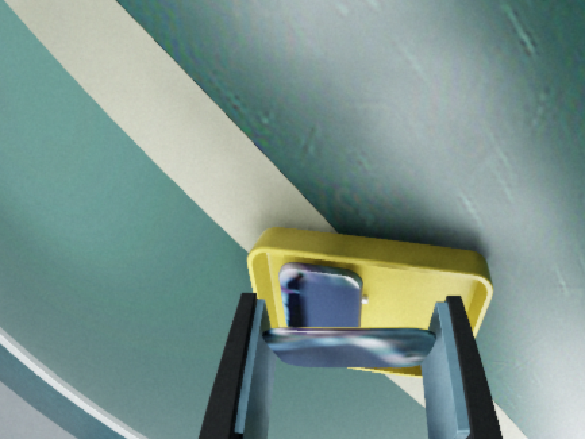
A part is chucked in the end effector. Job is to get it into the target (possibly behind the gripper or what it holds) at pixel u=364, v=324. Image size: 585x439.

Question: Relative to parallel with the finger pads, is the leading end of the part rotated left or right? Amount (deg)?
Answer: Unclear from this view: somewhere between 16 deg left and 30 deg right. I'd look again from closer, or from another side.

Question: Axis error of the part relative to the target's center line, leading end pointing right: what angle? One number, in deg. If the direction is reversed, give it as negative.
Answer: -10

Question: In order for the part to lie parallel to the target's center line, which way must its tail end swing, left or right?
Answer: Left

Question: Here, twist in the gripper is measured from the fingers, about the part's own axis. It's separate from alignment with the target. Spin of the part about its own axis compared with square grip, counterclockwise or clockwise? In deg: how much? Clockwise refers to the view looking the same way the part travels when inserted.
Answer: Counterclockwise, 5 deg

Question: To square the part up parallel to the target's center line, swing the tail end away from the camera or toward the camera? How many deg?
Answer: Toward, 19 deg

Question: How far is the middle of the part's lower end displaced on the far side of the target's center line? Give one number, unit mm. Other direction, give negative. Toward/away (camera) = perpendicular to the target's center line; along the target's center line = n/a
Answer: -32.5

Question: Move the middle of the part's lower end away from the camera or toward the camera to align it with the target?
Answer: Away

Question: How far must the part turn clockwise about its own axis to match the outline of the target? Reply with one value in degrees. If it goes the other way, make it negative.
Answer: 3

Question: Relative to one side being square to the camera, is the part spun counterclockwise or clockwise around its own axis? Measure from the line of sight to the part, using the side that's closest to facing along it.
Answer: Counterclockwise

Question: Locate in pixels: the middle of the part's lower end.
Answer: (350,346)

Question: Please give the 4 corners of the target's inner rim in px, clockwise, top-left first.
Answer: (249,249), (492,280), (452,379), (270,352)

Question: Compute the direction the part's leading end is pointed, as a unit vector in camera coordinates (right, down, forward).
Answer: [0.03, -0.87, 0.49]

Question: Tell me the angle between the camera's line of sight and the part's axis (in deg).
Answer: 74 deg

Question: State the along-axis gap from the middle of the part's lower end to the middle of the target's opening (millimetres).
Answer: 35.3 mm

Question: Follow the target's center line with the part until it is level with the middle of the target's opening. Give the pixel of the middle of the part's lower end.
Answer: (367,265)
